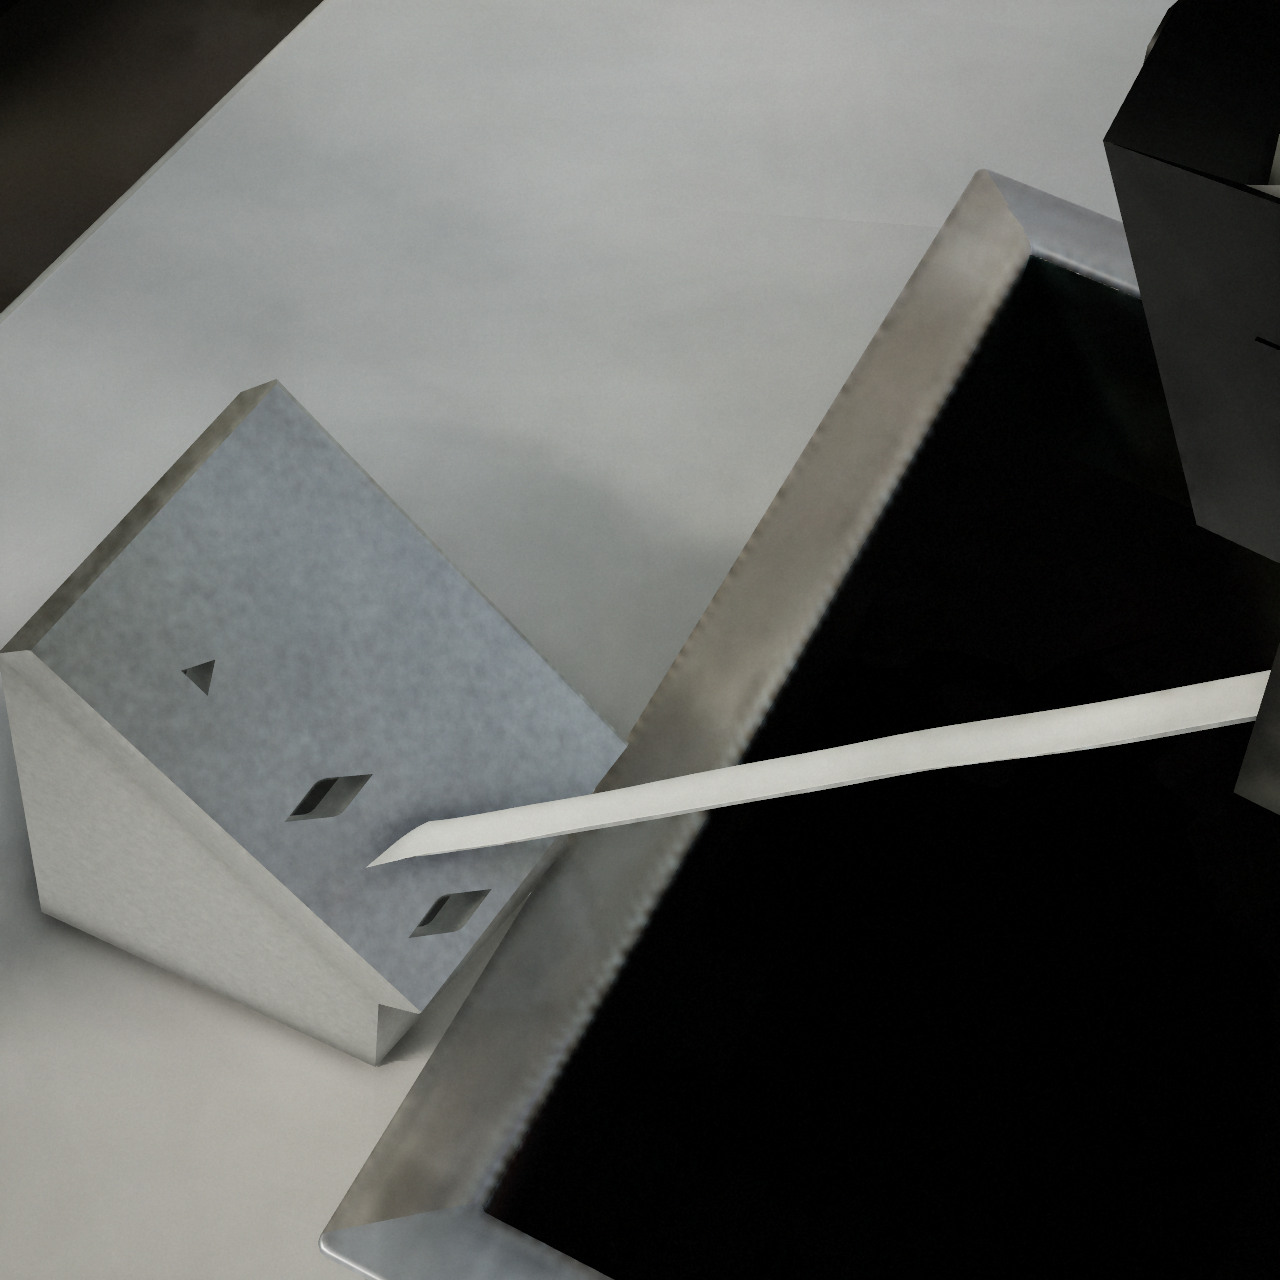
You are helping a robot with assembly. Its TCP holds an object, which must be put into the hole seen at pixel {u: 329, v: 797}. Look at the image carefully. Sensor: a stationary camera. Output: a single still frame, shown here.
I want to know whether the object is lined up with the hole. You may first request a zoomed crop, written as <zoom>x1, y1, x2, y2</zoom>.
<zoom>190, 660, 600, 1070</zoom>
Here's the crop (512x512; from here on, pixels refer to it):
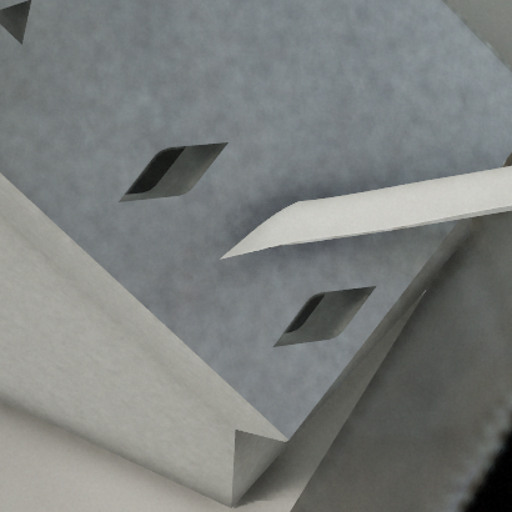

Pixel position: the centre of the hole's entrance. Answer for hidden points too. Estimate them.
(174, 171)

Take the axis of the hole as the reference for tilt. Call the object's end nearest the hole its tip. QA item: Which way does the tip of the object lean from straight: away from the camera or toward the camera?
The tip leans 11° toward the camera.

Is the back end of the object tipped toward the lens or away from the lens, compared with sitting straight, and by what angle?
Away from the lens, 11°

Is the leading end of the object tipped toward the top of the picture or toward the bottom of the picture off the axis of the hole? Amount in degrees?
down, 9°

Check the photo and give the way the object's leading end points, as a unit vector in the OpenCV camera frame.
[-0.66, 0.16, 0.73]

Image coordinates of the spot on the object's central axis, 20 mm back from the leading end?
(368, 209)

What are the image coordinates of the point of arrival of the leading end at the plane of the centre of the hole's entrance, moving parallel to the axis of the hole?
(233, 225)

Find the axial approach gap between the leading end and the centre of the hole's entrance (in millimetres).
7 mm

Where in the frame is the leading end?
(259, 228)

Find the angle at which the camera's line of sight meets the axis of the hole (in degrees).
23°

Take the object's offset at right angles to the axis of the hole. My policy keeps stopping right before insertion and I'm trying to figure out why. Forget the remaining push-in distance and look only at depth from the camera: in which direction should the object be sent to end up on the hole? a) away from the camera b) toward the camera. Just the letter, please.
b
